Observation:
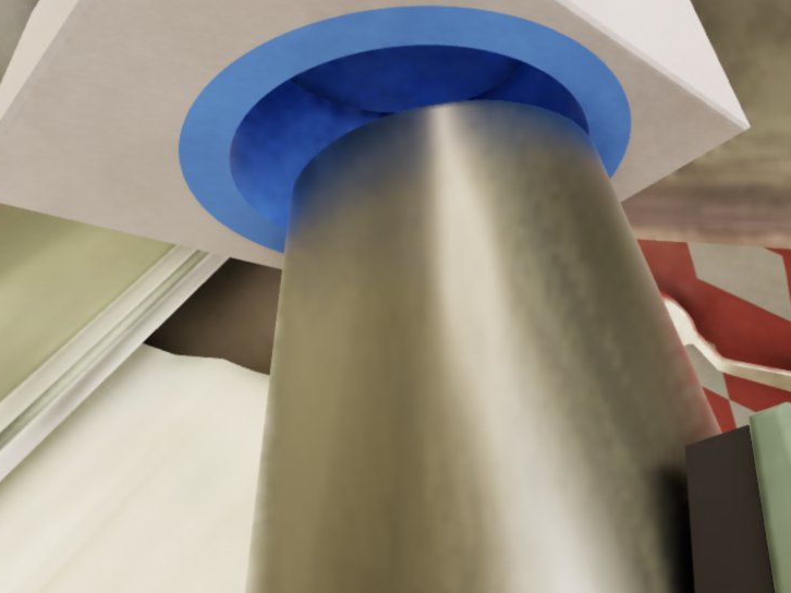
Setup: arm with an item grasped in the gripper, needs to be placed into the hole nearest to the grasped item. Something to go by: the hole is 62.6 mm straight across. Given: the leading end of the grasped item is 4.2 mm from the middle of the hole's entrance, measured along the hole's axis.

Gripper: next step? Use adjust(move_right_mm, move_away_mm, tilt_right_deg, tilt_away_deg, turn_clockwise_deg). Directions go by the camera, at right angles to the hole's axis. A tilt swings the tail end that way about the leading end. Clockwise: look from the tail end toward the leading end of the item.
adjust(-5.4, -2.4, -2, -2, 0)
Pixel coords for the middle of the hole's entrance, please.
(416, 167)
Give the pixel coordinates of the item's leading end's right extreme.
(596, 170)
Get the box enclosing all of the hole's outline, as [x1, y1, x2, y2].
[229, 46, 587, 250]
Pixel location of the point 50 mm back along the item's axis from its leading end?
(500, 519)
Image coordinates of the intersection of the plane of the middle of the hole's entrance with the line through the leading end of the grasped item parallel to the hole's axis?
(447, 171)
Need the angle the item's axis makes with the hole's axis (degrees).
3 degrees
